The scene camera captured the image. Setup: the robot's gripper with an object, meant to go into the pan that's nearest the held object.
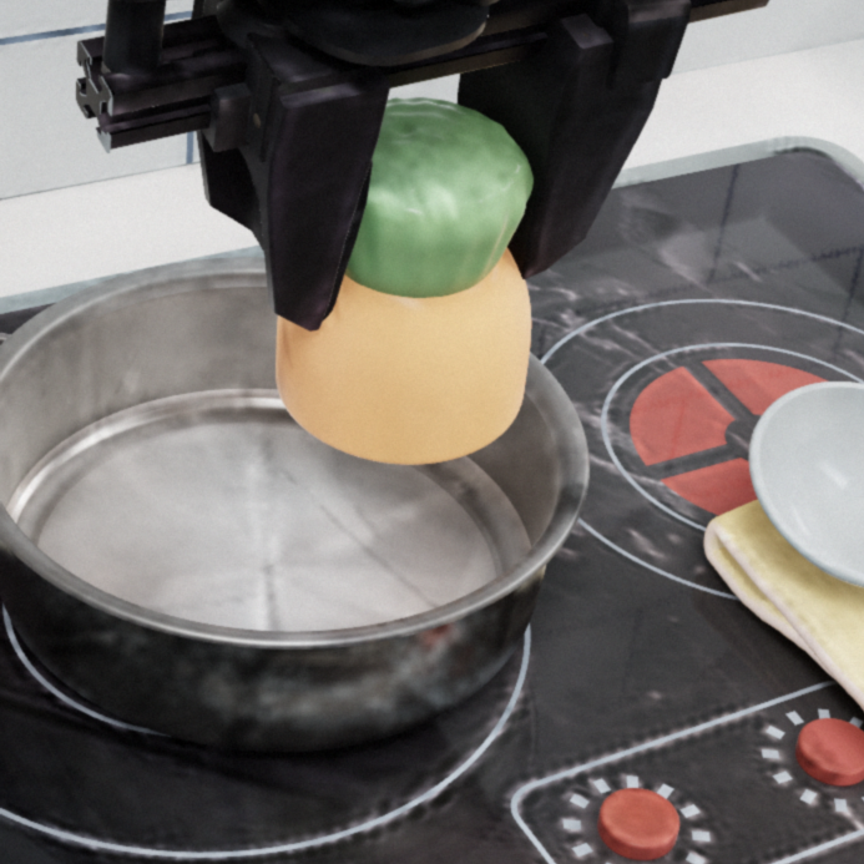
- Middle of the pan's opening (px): (278, 435)
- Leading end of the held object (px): (400, 385)
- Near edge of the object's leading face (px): (394, 467)
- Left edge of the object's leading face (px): (275, 376)
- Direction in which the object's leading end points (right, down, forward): [-0.08, 0.77, 0.63]
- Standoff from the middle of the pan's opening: 0.0144 m
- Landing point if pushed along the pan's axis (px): (391, 460)
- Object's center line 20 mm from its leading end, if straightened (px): (413, 276)
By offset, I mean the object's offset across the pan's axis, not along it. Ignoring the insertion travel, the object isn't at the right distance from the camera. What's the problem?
It's too close to the camera.
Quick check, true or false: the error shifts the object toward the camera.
True
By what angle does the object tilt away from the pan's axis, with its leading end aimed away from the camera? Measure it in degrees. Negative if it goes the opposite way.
+2.5
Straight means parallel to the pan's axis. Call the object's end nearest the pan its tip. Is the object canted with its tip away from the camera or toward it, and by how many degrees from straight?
Tip away from the camera, 2.5°
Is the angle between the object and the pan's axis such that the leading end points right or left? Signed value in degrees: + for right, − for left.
+2.0
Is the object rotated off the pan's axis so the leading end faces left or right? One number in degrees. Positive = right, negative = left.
+2.0
